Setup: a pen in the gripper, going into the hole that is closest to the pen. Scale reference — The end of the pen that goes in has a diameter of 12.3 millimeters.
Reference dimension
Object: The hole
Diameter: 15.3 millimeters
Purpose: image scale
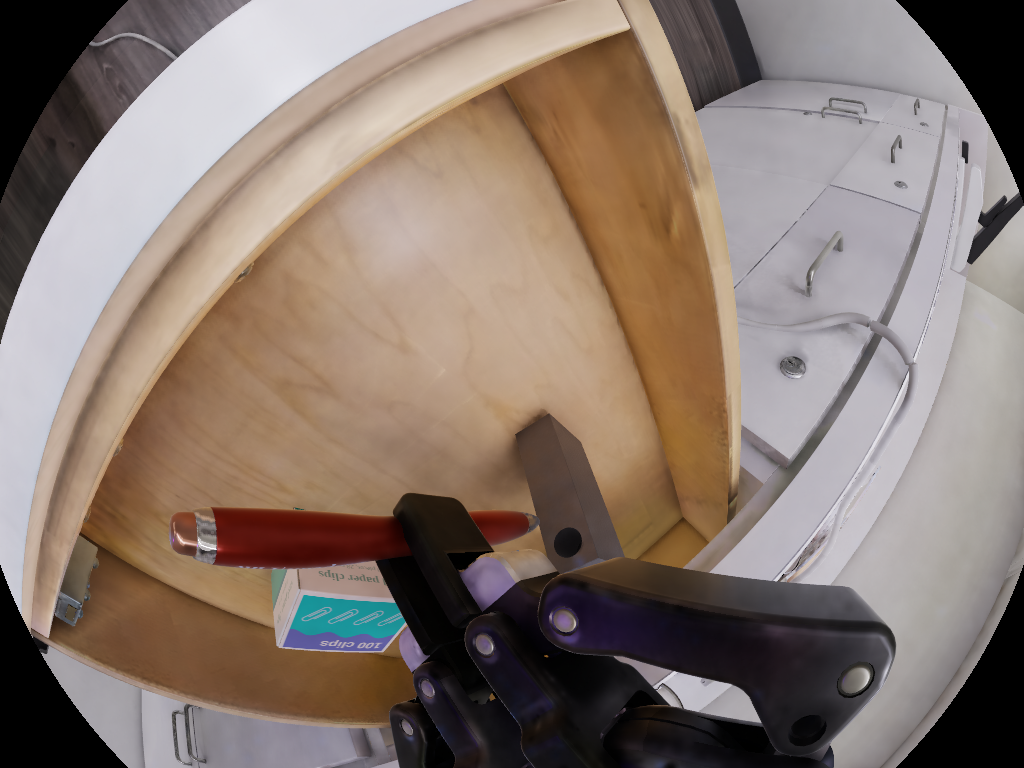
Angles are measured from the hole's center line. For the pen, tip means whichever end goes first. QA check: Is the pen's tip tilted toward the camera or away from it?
The tip is tilted 12° away from the camera.
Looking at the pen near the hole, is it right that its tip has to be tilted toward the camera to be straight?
Yes
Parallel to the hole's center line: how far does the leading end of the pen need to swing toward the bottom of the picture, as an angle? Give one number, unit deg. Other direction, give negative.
15
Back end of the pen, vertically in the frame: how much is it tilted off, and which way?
15°, down
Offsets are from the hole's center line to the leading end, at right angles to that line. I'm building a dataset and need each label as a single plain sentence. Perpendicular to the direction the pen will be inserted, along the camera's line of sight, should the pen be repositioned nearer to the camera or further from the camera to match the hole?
It should be repositioned nearer to the camera.
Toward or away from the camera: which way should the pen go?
Toward the camera
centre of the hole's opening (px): x=567, y=542
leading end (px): x=536, y=521
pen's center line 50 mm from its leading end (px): x=464, y=530
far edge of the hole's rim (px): x=555, y=537
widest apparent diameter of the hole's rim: 31 px
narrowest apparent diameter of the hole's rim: 27 px
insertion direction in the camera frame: [0.58, 0.51, 0.64]
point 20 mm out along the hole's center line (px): x=546, y=534
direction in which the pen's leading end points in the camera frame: [0.51, 0.25, 0.82]
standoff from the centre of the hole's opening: 28 mm
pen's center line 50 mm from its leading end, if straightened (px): x=456, y=483
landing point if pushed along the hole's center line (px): x=566, y=534
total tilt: 19°
